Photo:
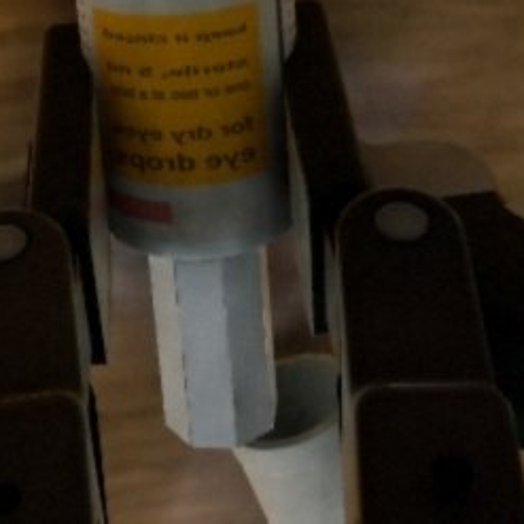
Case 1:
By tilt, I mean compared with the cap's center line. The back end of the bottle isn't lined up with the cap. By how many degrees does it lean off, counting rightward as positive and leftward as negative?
+14.9°
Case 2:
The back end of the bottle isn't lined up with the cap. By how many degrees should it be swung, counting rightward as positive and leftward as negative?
-14.9°
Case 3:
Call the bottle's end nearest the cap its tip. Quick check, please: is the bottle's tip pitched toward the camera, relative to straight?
No
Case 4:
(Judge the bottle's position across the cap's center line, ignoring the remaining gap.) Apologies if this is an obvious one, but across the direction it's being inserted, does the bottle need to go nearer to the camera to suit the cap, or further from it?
further
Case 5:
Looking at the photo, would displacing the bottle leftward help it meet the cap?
No
